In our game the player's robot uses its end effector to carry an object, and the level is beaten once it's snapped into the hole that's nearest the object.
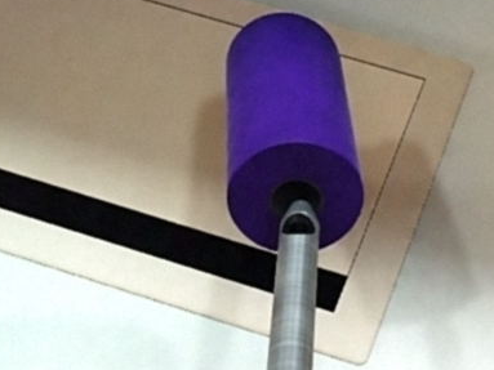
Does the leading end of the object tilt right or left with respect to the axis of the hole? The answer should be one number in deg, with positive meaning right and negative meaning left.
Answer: 6.0

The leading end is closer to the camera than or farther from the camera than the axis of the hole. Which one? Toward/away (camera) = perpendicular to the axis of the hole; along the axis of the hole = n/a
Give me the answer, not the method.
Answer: Closer

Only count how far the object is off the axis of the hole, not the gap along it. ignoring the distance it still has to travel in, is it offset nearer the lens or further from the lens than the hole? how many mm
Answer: nearer the lens, 2.2 mm

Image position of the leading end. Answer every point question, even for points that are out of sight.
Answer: (301, 208)

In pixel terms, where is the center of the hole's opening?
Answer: (296, 201)

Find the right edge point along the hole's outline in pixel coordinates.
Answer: (320, 199)

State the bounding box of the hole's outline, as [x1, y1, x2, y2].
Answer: [271, 180, 320, 221]

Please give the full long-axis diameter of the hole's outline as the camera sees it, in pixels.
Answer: 50

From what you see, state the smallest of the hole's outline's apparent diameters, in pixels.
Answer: 40

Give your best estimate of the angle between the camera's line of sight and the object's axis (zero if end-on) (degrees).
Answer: 37.8

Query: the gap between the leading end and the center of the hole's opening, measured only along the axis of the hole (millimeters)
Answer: 5.4

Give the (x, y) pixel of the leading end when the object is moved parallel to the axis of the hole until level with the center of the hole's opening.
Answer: (299, 192)

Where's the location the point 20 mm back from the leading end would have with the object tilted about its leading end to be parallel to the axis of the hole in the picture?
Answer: (307, 271)
